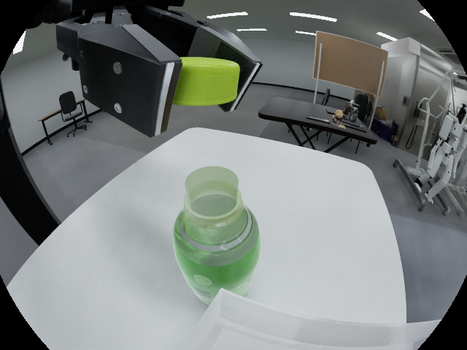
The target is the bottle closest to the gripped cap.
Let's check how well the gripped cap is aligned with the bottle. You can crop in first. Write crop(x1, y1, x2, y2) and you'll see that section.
crop(100, 20, 330, 250)
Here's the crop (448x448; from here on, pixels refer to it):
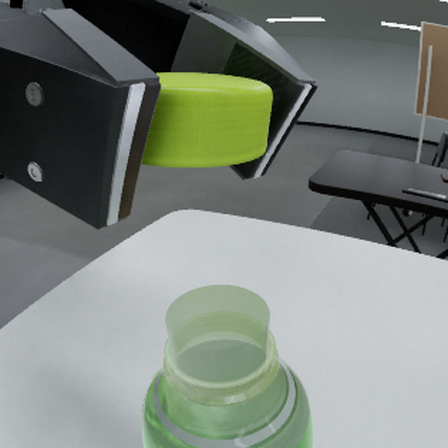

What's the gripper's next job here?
Tilt the gripped cap's top 5 degrees to the left and 7 degrees further from the camera, pivoting on its bottom. Move the gripped cap 4.1 mm to the right and 0.7 mm nearer to the camera. Then slide it straight on.

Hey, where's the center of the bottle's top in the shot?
[217, 313]

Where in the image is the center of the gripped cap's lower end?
[187, 141]

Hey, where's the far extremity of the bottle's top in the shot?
[213, 284]

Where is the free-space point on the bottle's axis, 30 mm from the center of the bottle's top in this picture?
[210, 193]

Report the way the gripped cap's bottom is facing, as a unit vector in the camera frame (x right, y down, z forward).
[-0.13, 0.73, 0.67]

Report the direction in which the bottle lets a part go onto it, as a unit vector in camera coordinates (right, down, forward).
[-0.02, 0.81, 0.59]

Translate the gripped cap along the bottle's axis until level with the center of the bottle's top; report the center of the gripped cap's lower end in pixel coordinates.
[200, 312]

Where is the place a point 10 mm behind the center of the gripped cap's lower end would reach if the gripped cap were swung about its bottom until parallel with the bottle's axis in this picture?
[185, 89]

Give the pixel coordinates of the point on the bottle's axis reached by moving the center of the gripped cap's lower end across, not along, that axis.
[208, 140]
